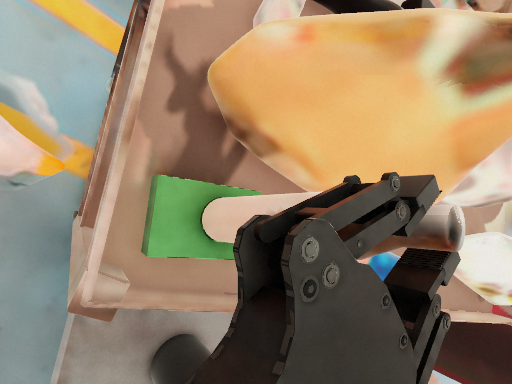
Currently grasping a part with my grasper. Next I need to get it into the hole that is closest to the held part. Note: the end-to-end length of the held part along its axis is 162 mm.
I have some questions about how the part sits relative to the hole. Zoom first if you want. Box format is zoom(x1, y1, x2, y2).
zoom(170, 160, 280, 270)
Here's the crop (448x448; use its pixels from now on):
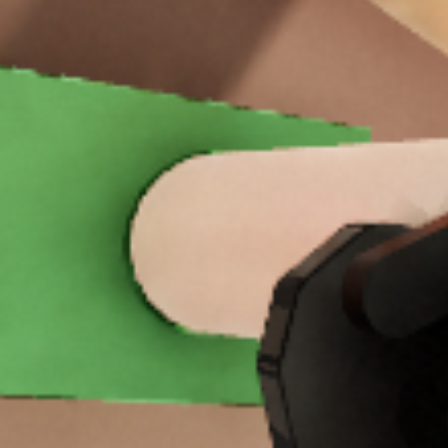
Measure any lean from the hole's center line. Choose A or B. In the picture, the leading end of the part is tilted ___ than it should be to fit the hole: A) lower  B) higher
A
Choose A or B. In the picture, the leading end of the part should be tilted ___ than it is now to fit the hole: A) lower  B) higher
B
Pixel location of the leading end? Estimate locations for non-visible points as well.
[206, 242]
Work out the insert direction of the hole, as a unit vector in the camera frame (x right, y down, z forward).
[-0.51, 0.01, 0.86]
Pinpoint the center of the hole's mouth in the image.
[215, 242]
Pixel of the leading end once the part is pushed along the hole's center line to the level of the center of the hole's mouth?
[201, 241]
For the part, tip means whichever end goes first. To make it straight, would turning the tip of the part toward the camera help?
No
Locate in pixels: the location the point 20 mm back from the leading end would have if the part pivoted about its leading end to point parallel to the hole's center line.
[253, 249]
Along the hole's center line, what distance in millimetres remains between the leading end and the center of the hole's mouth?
2.5 mm
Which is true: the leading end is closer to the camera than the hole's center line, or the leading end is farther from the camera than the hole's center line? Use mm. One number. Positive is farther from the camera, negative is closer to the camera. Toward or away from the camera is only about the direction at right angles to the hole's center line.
-3.0
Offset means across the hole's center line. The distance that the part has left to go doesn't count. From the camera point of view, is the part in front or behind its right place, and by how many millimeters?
In front, 3.0 mm
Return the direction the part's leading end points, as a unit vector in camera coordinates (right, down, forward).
[-0.63, 0.05, 0.77]
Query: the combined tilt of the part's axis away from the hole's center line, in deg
9
